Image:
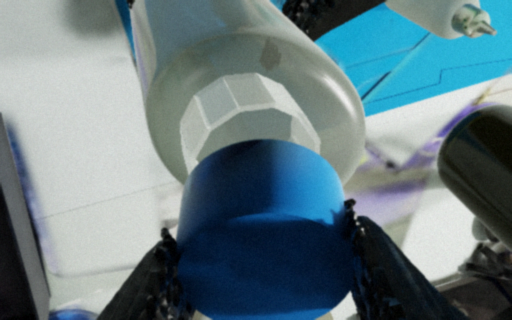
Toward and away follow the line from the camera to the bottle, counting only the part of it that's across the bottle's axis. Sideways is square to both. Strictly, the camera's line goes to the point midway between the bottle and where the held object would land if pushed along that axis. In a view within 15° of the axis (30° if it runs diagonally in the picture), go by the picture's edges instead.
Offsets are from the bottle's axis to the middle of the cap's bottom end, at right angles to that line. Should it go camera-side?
Yes.

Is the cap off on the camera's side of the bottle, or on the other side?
the other side

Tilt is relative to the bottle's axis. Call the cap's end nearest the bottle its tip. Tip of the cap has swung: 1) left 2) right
2

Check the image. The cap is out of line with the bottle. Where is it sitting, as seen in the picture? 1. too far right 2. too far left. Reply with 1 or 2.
2
